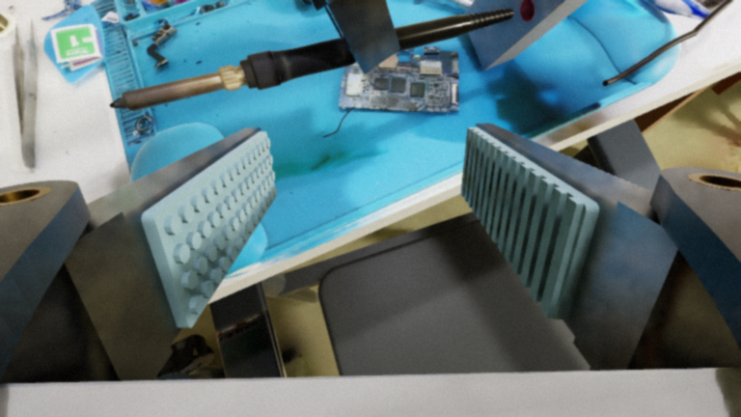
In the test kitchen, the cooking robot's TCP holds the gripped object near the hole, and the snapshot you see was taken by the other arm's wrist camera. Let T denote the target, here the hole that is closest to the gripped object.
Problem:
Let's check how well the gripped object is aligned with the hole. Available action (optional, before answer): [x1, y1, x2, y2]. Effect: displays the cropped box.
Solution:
[460, 0, 560, 100]
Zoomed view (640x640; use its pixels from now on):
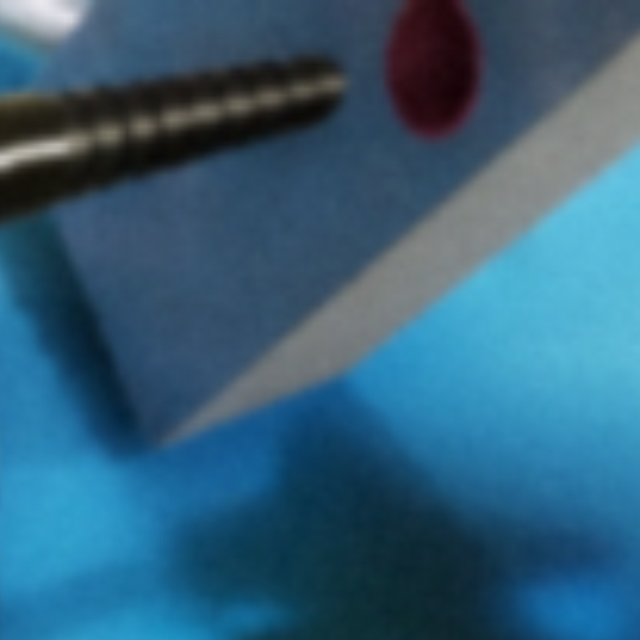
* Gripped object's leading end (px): (326, 87)
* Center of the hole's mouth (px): (432, 66)
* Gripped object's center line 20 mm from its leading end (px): (165, 124)
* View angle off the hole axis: 50°
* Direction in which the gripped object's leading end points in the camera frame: [0.90, -0.34, 0.28]
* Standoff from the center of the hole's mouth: 6.4 mm
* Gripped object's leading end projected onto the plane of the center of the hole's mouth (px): (380, 66)

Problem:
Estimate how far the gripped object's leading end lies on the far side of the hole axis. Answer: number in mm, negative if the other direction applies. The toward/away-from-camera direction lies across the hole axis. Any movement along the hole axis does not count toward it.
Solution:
6.9

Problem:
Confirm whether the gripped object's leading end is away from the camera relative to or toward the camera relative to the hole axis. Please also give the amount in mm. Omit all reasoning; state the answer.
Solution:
6.9 mm away

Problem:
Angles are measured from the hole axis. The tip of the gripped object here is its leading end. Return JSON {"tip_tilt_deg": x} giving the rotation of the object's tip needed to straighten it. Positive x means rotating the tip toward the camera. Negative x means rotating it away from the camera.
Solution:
{"tip_tilt_deg": 6}

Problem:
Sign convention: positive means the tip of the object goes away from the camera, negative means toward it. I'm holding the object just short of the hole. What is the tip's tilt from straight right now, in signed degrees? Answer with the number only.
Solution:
6

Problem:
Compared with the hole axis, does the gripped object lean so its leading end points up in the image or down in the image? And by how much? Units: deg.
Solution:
6° down
